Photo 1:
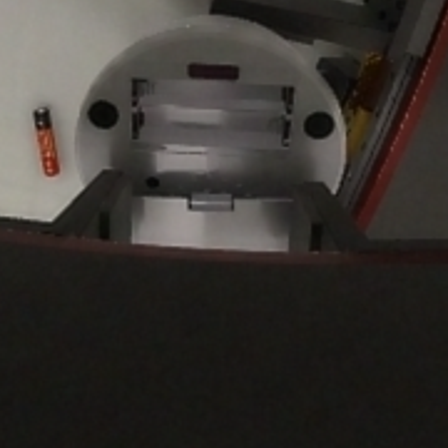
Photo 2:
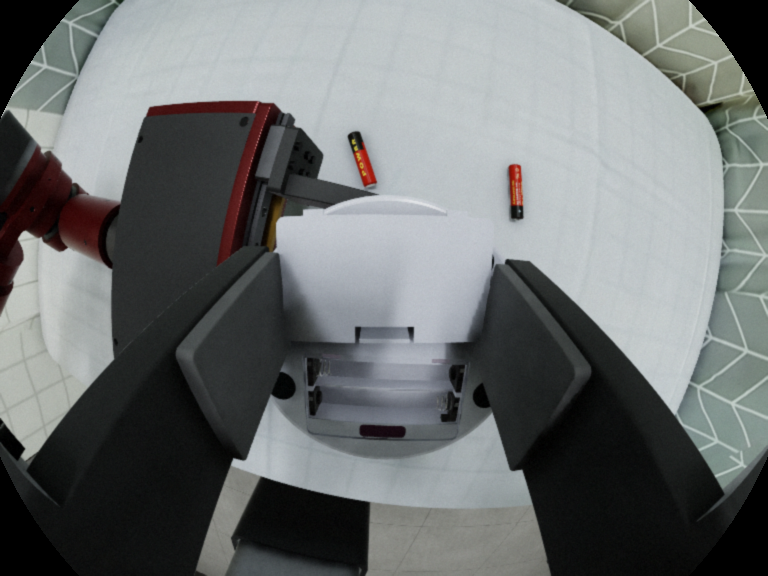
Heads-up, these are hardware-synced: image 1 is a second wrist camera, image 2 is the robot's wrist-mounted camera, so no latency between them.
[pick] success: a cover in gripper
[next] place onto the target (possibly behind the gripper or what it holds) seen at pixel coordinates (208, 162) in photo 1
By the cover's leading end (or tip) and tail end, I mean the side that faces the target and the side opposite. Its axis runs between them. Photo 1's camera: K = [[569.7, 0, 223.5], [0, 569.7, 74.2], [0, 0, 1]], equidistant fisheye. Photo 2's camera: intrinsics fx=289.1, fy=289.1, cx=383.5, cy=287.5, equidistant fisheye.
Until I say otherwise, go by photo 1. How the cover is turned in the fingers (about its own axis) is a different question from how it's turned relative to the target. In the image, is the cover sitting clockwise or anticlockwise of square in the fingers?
anticlockwise

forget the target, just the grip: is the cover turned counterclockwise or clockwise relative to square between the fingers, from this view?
counterclockwise

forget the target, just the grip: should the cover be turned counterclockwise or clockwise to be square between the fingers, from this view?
clockwise

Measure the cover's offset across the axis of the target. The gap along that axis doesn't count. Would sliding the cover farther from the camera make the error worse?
Yes

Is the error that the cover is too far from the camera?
Yes

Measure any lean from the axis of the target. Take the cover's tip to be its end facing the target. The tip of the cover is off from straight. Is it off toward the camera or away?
away

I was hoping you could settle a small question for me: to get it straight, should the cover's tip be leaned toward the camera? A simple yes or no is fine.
Yes

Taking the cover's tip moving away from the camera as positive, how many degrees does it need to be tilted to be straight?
-6°

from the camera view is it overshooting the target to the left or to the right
to the right
